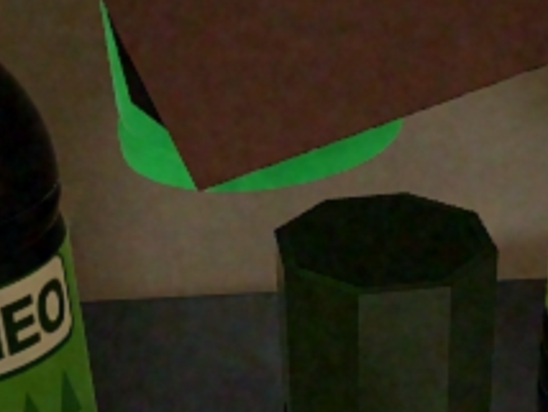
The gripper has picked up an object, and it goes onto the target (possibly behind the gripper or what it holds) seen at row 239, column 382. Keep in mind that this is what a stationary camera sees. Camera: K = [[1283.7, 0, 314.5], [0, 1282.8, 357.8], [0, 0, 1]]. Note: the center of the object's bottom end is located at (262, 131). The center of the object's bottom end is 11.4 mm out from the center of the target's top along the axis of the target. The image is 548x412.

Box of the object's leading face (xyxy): [122, 78, 402, 193]
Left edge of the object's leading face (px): (122, 144)
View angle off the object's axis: 68°
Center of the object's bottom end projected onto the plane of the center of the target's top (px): (268, 226)
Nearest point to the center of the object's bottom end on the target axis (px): (381, 142)

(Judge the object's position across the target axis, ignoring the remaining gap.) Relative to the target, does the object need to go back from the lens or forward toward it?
Forward toward the lens, 4.4 mm.

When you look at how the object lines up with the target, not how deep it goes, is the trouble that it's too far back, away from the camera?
Yes

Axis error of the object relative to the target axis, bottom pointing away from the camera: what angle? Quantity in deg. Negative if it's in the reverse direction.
+1

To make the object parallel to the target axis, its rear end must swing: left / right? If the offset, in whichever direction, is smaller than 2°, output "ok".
Right

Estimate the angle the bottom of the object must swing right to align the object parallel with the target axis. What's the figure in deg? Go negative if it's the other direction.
-3
